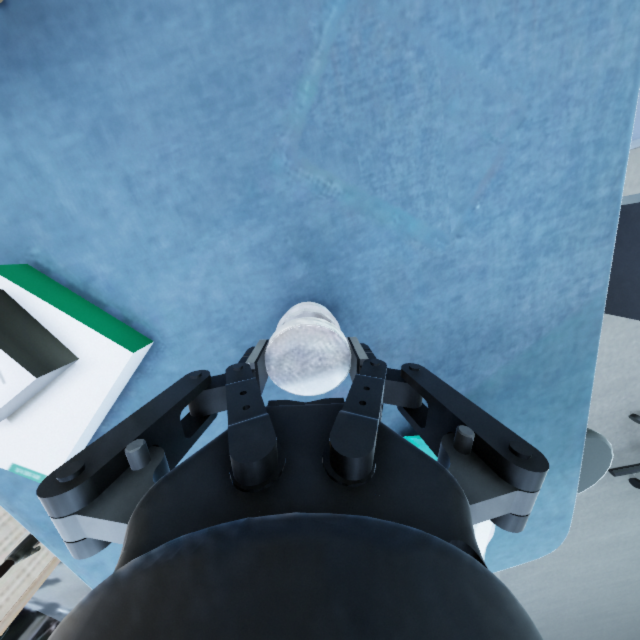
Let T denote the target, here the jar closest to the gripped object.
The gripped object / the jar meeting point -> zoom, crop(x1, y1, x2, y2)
crop(240, 250, 390, 400)
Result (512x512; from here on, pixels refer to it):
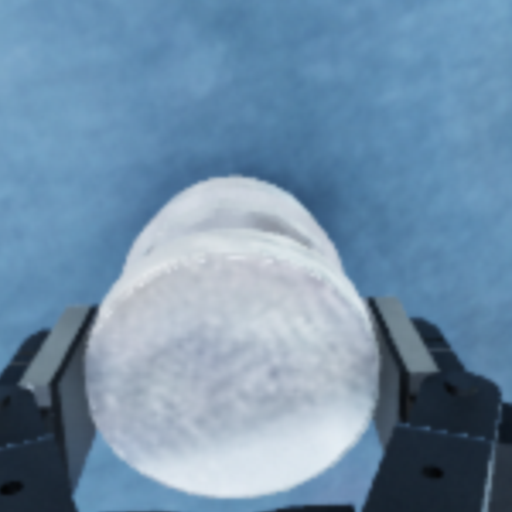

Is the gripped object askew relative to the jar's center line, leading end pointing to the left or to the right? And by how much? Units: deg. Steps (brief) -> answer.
Leading end at (234, 353)
10 mm back along its center line: (233, 382)
If it were straight, that would be at (233, 377)
The difference has a component of 0.1 px to the right
At about 5.26 px/mm, that's 0.1 / 5.26 = 0.0 mm
Its tail end leans asin(0.0 / 10) = 0° that way
Answer: 0°

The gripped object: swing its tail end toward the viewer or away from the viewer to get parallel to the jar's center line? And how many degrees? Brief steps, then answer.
If it were straight, the gripped object would be seen about 27° from end-on
It's seen about 33° from end-on
Its tail end leans 33 - 27 = 6° away from the viewer, so its leading end points toward the viewer
Answer: toward, 6°

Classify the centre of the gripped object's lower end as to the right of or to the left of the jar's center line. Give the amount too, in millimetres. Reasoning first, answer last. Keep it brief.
Leading end at (234, 353), jar at (233, 311)
Gap along the axis ≈ 21.4 mm
Pushed straight on, it lands at (234, 311)
Its miss has a component of 0.8 px to the right
Scale that way ≈ 4.32 px/mm
Offset = 0.8 / 4.32 = 0.2 mm
Answer: right, 0.2 mm
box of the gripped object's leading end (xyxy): [93, 226, 371, 462]
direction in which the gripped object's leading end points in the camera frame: [-0.04, -0.41, 0.91]
